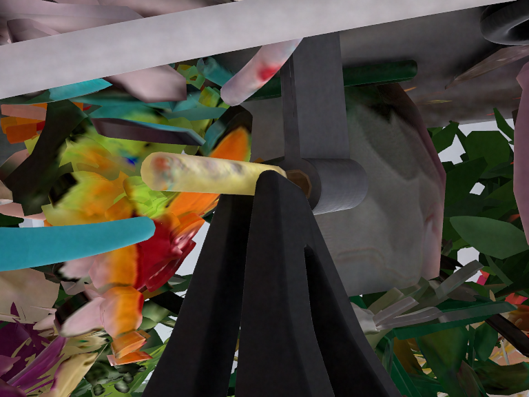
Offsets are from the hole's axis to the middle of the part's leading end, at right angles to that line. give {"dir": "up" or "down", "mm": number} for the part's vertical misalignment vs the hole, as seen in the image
{"dir": "up", "mm": 1.4}
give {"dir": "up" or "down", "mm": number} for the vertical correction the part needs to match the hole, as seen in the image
{"dir": "down", "mm": 1.4}
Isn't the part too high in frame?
Yes
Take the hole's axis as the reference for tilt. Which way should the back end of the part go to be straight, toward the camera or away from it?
Toward the camera, by 8°.
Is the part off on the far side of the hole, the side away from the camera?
No
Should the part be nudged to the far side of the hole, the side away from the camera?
Yes
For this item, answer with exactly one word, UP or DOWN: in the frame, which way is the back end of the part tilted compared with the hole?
UP
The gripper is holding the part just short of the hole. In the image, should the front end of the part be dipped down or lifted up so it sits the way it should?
up
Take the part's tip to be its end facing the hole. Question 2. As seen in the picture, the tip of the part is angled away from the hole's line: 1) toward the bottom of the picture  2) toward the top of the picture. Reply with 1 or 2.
1
